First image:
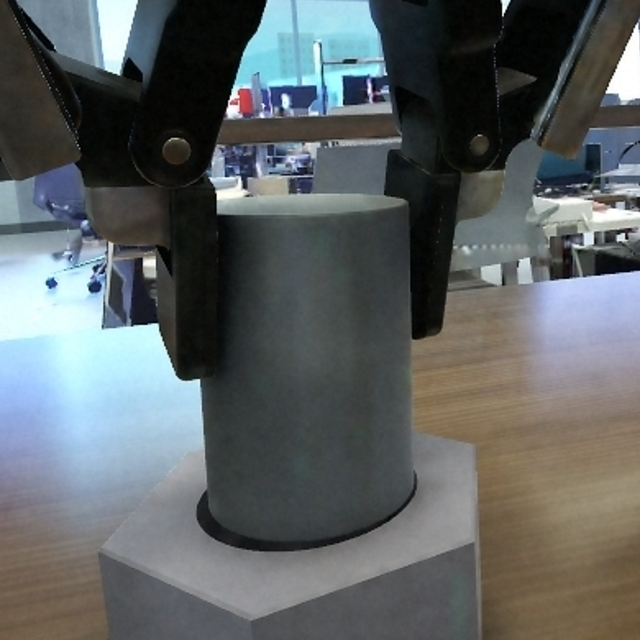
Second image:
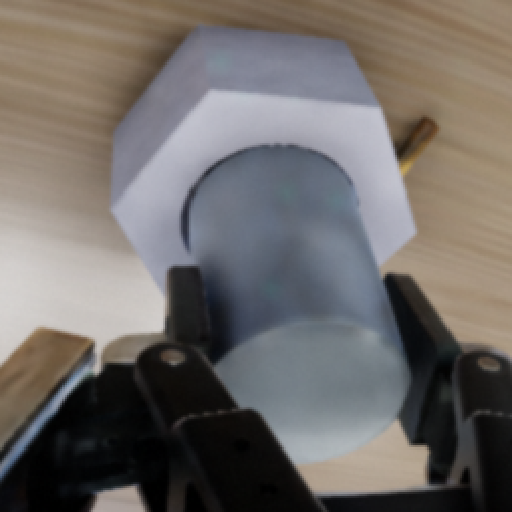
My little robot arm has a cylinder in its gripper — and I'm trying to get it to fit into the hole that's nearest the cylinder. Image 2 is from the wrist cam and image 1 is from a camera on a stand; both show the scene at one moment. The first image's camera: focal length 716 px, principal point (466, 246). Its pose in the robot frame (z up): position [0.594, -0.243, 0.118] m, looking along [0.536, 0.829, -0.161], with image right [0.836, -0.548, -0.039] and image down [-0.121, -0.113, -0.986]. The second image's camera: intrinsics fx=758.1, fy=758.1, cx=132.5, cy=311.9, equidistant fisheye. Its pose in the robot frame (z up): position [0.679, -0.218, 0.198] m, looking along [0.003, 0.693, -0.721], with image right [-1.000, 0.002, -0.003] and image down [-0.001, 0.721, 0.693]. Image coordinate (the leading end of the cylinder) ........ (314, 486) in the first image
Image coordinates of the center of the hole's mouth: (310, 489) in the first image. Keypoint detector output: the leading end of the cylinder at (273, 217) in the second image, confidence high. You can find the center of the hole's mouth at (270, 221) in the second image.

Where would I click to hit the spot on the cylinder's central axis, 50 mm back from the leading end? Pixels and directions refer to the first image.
(304, 260)
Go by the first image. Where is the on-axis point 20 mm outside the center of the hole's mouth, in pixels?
(303, 403)
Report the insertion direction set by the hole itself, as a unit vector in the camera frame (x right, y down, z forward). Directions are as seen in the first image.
[0.04, 0.99, 0.16]
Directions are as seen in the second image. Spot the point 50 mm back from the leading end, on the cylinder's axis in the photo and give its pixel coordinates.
(298, 357)
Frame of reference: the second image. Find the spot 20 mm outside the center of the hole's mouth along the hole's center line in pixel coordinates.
(282, 271)
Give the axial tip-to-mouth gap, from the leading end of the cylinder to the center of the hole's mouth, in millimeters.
1.8 mm
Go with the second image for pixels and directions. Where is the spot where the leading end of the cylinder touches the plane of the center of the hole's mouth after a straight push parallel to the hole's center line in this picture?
(272, 213)
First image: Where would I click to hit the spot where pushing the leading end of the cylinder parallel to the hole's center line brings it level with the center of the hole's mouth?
(314, 494)
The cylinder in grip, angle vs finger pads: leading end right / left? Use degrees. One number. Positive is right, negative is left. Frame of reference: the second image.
0
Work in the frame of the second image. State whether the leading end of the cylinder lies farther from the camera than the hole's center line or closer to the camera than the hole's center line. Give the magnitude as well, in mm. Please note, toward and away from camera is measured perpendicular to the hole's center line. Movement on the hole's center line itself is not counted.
closer, 2.6 mm
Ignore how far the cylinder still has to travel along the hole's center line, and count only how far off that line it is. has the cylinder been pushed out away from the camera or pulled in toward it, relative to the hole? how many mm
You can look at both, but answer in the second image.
pulled in toward the camera, 2.6 mm
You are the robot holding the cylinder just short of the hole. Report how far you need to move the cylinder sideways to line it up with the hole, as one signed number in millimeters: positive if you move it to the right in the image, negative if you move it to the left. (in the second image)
-0.8 mm
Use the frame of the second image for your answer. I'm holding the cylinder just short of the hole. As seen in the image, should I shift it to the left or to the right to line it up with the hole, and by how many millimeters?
To the left, 0.8 mm
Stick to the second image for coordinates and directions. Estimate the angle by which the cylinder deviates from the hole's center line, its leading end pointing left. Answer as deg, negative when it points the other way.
-1
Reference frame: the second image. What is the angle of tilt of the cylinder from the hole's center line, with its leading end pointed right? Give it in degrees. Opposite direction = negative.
+1
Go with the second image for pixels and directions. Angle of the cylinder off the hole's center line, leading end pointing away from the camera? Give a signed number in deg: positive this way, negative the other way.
+1
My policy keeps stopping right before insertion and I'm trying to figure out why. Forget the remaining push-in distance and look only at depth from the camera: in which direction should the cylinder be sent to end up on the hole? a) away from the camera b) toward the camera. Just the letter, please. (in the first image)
a
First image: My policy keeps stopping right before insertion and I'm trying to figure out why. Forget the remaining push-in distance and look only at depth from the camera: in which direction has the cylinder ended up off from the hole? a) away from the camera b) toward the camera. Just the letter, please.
b
